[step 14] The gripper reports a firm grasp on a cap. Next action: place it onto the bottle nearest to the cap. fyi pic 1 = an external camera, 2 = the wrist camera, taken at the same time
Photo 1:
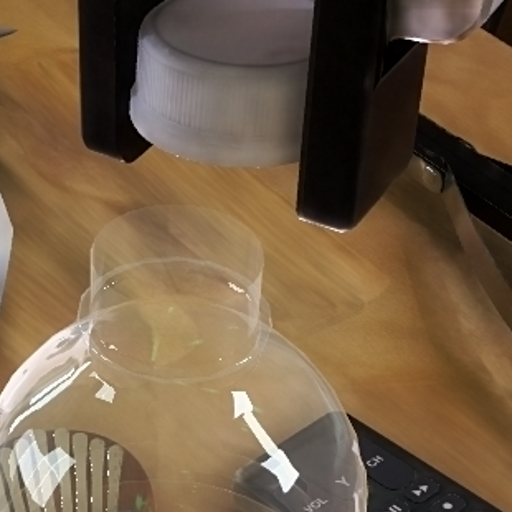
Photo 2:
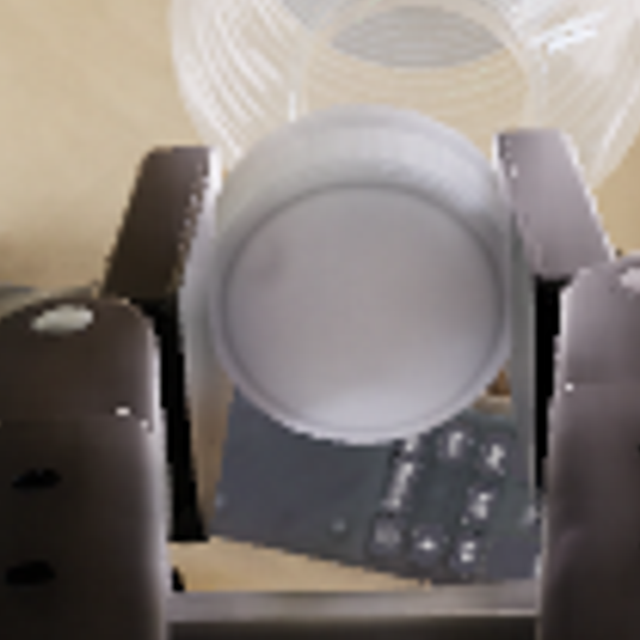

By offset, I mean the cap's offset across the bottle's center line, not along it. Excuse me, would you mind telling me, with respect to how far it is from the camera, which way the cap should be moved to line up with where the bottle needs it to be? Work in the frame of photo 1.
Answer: Nearer the camera
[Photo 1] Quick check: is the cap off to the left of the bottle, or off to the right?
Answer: It's off to the right.
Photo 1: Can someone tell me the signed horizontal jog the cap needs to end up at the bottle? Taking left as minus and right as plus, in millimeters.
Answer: -7 mm
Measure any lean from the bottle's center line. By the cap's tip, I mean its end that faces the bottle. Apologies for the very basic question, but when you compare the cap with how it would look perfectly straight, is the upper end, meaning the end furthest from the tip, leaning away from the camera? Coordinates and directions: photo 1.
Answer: Yes
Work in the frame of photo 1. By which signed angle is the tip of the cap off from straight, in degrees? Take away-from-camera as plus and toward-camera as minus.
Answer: -4.7°
